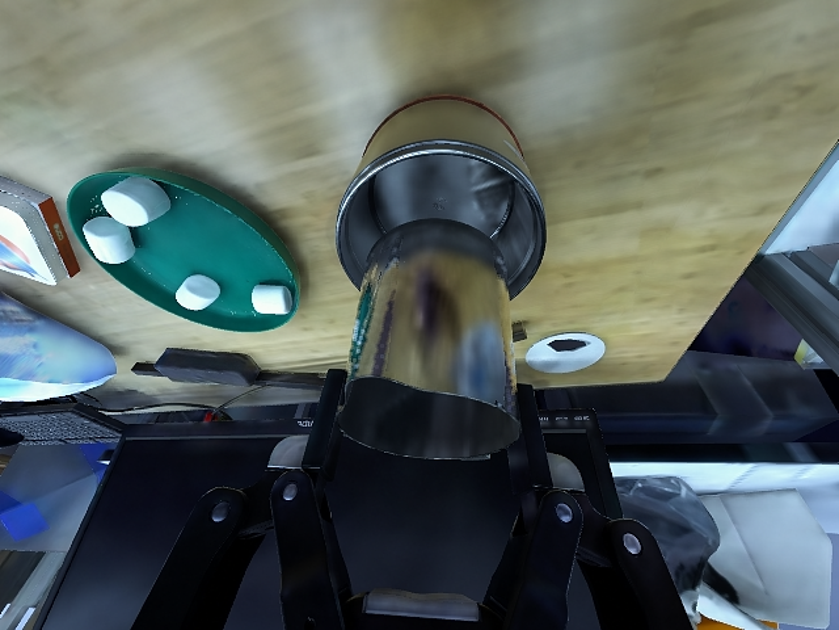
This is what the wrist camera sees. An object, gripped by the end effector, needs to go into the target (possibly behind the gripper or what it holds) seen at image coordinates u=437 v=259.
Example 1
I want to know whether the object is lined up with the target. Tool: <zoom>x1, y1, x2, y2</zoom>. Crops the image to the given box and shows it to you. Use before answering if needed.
<zoom>230, 70, 670, 510</zoom>
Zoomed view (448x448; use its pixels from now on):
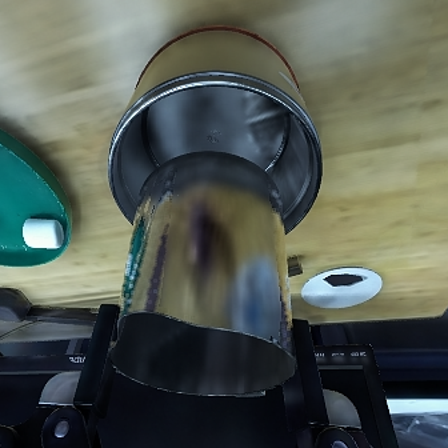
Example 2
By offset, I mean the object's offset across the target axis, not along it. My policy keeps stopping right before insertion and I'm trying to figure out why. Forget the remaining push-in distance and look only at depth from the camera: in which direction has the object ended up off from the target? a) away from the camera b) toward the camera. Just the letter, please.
a
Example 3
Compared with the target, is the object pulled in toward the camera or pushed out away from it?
Pushed out
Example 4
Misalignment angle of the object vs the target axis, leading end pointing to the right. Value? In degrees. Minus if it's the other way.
0
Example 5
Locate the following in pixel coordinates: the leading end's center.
(208, 214)
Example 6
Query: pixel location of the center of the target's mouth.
(212, 192)
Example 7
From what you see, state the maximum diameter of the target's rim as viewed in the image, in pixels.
207 px
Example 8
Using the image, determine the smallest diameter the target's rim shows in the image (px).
168 px
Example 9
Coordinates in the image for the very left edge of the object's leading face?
(138, 211)
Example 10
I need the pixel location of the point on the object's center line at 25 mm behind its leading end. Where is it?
(207, 247)
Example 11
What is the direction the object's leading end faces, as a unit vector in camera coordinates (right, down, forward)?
[0.07, -0.75, 0.65]
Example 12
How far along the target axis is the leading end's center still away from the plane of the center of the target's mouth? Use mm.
5.7 mm
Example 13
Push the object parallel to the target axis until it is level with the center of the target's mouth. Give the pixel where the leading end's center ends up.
(209, 207)
